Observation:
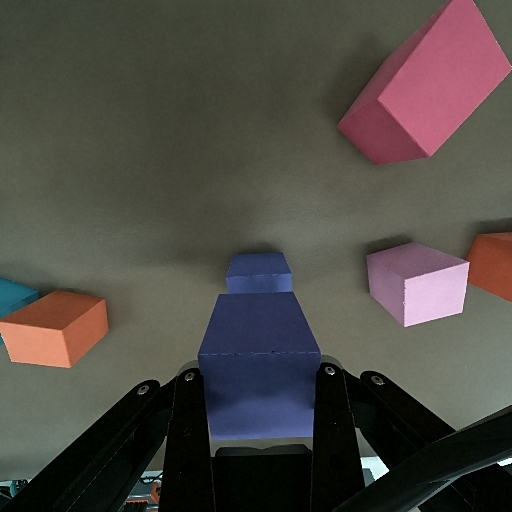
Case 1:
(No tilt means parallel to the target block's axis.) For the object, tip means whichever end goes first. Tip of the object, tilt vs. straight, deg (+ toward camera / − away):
-7°
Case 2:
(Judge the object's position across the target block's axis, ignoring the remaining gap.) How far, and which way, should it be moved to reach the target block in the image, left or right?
4 mm right
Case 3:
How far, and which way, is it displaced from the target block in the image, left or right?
4 mm left
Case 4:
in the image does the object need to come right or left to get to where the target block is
right
